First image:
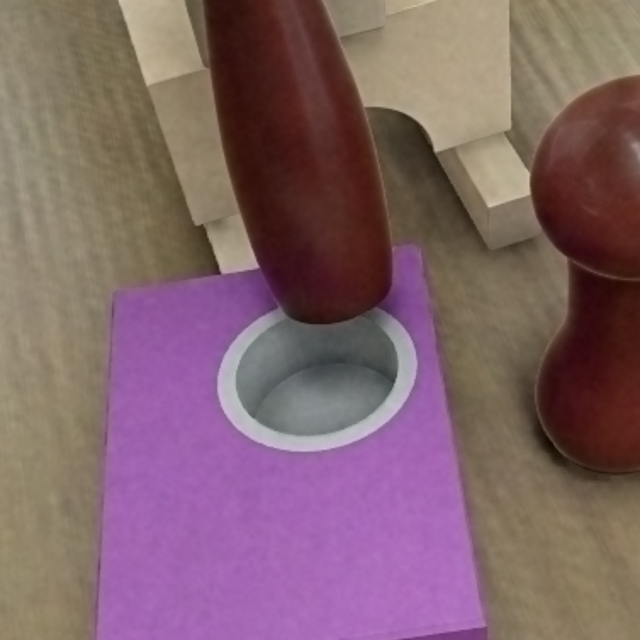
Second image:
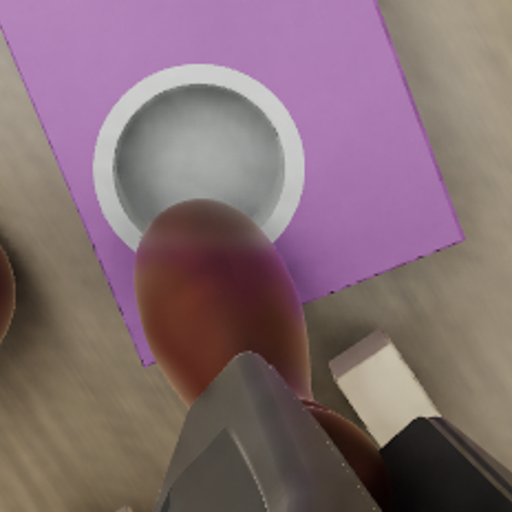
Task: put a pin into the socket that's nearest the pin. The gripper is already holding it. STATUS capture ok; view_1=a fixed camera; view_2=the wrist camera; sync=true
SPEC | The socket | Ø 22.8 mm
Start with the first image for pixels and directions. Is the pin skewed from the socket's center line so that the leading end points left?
no
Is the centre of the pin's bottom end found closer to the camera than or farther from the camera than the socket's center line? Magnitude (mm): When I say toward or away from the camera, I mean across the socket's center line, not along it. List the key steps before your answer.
Leading end at (335, 291), socket at (316, 370)
Gap along the axis ≈ 4.4 mm
Pushed straight in, it lands at (340, 314)
Its miss has a component of 49.5 px farther from the camera
Scale that way ≈ 5.21 px/mm
Offset = 49.5 / 5.21 = 9.5 mm
Answer: 9.5 mm farther
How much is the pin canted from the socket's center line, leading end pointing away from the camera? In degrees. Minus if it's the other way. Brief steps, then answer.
Leading end at (335, 291)
30 mm back along its center line: (280, 78)
If it were straight, that would be at (295, 100)
The difference has a component of 30.3 px farther from the camera
At about 5.13 px/mm, that's 30.3 / 5.13 = 5.9 mm
Its back end leans asin(5.9 / 30) = 11° that way, so its leading end points closer to the camera
Answer: -11
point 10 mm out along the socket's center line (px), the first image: (303, 319)
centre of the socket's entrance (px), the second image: (199, 169)
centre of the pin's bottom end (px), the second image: (198, 256)
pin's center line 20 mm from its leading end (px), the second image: (222, 316)
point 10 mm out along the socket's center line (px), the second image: (201, 181)
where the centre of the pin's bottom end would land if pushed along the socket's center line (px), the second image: (197, 249)
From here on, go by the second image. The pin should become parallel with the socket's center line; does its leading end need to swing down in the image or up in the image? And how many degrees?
9 deg down
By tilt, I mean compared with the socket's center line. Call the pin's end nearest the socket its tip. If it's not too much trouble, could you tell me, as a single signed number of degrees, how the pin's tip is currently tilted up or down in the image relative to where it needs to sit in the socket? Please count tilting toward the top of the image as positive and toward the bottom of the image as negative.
+9°
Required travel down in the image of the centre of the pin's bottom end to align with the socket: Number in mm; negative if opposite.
-10.8
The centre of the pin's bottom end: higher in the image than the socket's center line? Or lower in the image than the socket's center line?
lower
